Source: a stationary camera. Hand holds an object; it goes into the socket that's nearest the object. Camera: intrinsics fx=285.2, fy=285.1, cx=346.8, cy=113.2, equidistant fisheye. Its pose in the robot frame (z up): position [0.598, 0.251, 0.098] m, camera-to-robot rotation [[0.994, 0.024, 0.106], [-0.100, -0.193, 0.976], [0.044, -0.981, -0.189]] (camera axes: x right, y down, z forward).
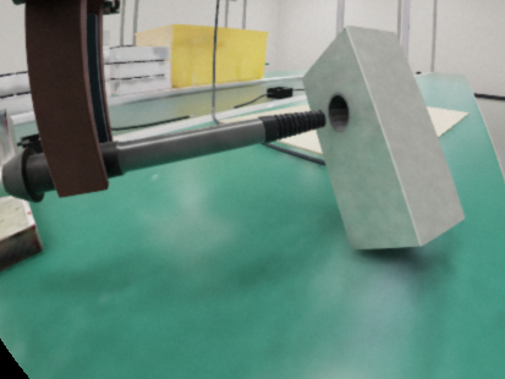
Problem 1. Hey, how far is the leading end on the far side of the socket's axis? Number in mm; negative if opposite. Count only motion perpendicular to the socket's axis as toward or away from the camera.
-0.1

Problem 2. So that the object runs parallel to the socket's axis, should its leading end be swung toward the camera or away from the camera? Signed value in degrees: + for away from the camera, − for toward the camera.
1

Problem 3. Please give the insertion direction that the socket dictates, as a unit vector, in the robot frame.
[0.86, 0.51, 0.00]

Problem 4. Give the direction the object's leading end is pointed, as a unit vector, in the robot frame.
[0.85, 0.52, 0.08]

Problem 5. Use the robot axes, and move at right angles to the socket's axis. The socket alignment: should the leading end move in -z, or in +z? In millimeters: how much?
+z, 2.0 mm

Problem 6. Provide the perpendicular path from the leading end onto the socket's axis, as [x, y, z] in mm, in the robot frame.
[-0.3, 0.5, 2.0]

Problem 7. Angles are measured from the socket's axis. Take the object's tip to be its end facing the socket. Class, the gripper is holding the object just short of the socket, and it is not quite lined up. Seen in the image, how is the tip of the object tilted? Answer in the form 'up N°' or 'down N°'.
up 4°

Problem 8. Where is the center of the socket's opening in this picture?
(338, 112)

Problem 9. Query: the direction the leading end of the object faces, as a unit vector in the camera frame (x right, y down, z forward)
[0.80, -0.16, 0.58]

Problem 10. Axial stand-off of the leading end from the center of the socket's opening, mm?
9.3 mm

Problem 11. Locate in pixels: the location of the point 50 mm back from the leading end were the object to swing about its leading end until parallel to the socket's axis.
(216, 129)

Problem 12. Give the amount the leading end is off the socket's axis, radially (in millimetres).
2.0 mm
